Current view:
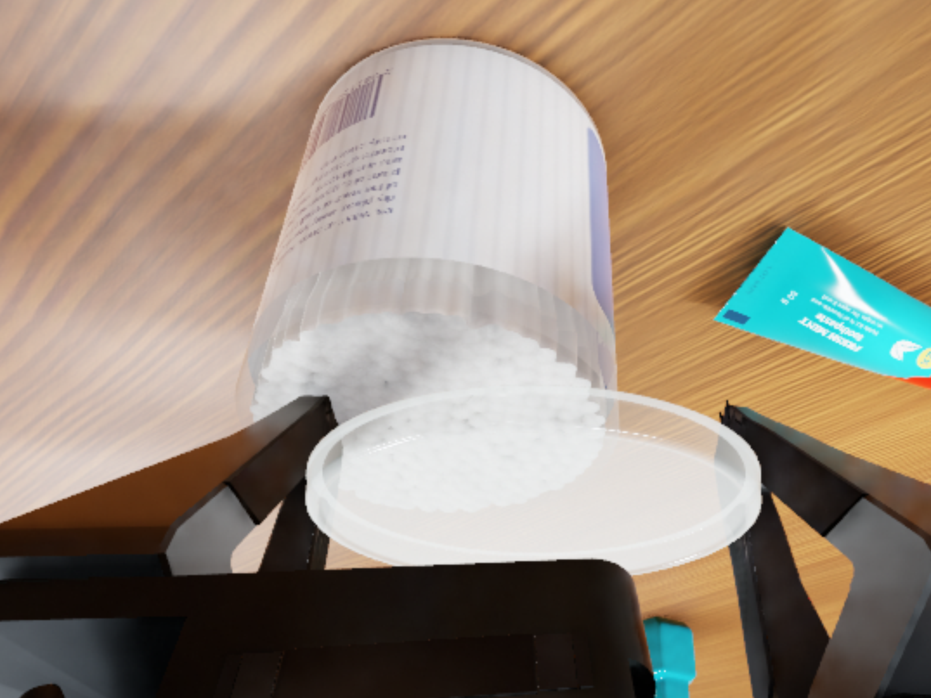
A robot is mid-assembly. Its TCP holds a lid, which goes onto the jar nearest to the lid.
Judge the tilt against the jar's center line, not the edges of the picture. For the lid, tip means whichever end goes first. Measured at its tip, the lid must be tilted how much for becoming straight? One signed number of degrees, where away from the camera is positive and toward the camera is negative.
+8°
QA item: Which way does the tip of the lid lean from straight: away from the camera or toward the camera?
The tip leans 8° toward the camera.
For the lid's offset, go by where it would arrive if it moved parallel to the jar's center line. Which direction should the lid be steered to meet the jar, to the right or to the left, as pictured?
It should be steered to the left.
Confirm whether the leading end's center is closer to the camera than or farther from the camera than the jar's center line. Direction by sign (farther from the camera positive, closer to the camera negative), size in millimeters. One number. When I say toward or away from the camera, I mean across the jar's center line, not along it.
-8
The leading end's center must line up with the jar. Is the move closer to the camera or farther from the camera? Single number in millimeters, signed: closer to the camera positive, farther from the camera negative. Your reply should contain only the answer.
-8
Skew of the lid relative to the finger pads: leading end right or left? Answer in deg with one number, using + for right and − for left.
0
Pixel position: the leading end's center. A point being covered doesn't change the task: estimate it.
(535, 490)
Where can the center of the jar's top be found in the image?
(431, 430)
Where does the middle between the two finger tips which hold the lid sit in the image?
(534, 432)
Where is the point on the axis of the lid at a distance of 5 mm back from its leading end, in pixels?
(534, 516)
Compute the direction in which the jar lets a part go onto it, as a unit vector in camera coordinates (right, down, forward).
[0.01, -0.81, 0.59]
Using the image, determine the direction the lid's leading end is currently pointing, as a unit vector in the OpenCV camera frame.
[0.00, -0.89, 0.46]
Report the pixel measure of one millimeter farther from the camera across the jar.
2.8
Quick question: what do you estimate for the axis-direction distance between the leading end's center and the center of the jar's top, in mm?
17
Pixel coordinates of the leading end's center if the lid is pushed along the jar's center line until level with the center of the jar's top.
(536, 414)
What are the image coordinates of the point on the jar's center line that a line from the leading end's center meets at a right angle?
(423, 505)
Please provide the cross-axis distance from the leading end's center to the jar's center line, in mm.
22
